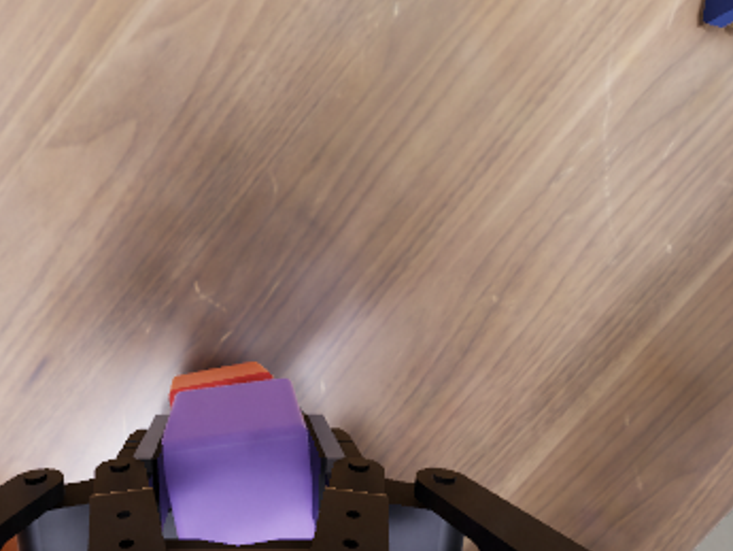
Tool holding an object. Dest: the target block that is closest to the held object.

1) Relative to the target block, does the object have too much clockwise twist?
Yes.
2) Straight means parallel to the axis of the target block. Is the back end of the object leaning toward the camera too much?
No
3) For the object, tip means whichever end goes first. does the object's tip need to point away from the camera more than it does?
yes
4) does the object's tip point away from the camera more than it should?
no
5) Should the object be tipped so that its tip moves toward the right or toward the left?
Its tip should move toward the left.
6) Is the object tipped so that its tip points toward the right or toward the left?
Its tip points toward the right.
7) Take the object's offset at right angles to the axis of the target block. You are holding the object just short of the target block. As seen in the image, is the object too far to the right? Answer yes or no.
Yes
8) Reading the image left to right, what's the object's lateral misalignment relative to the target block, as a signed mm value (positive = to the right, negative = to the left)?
+3.4 mm
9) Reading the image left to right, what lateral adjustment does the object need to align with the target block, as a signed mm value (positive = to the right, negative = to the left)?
-3.4 mm
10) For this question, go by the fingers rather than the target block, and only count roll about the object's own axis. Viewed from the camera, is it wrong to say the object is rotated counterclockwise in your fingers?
No
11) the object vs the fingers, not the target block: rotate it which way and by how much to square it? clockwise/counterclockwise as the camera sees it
clockwise, 8°
